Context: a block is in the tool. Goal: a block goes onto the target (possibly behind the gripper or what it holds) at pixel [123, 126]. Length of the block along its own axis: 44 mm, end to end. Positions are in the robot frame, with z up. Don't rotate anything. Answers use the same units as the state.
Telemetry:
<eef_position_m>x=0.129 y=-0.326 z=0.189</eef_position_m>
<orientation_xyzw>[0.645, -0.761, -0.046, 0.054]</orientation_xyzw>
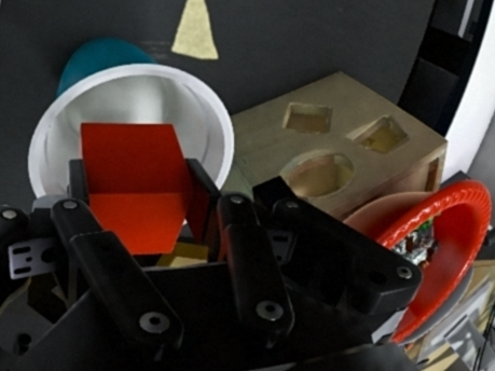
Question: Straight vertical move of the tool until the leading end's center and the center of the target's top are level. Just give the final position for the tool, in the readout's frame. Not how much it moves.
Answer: x=0.129 y=-0.326 z=0.158
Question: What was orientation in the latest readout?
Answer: [0.645, -0.761, -0.046, 0.054]
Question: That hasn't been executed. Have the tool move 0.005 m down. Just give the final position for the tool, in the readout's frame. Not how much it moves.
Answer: x=0.129 y=-0.326 z=0.184
